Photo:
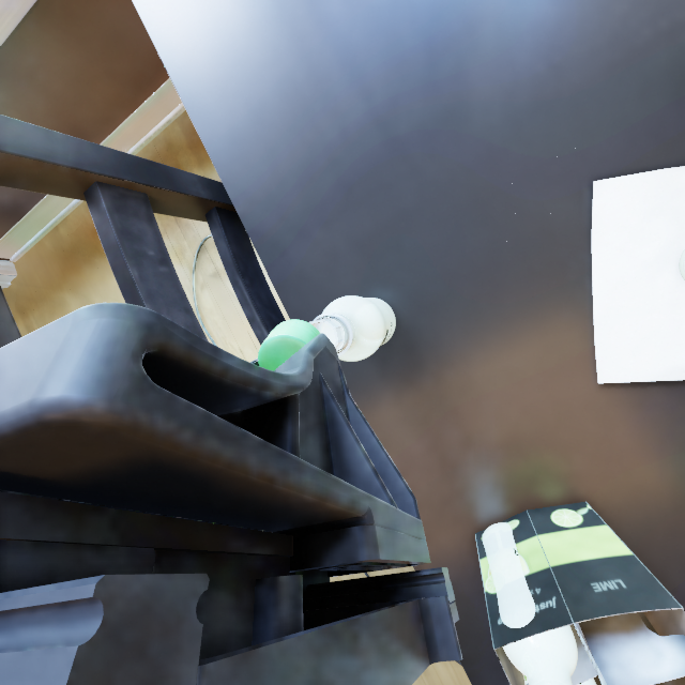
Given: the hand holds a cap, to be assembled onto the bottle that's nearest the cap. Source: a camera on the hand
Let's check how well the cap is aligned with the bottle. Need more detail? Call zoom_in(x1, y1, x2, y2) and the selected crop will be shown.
zoom_in(230, 280, 360, 410)
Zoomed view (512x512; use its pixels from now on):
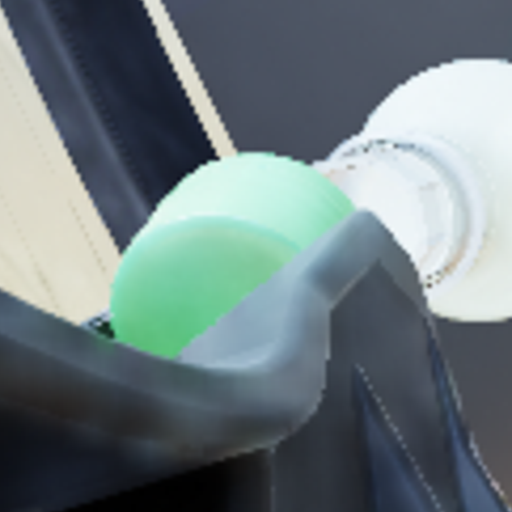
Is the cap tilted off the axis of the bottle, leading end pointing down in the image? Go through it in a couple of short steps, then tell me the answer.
Leading end at (266, 260)
10 mm back along its center line: (242, 298)
If it were straight, that would be at (228, 271)
The difference has a component of 29.2 px down in the image
At about 9.4 px/mm, that's 29.2 / 9.4 = 3.1 mm
Its tail end leans asin(3.1 / 10) = 18° that way, so its leading end points up in the image
=> no
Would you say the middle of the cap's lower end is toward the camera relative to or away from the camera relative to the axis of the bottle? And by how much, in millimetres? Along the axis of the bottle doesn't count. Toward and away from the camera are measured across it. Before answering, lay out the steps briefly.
Leading end at (266, 260), bottle at (356, 229)
Gap along the axis ≈ 25.2 mm
Pushed straight on, it lands at (341, 235)
Its miss has a component of 15.8 px away from the camera
Scale that way ≈ 7.09 px/mm
Offset = 15.8 / 7.09 = 2.2 mm
=> away, 2.2 mm
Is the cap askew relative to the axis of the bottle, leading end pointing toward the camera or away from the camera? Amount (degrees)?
away, 2°
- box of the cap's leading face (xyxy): [157, 154, 376, 358]
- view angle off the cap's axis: 29°
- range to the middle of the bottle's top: 16.9 cm
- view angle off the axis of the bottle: 20°
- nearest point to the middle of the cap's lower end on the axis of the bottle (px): (282, 252)
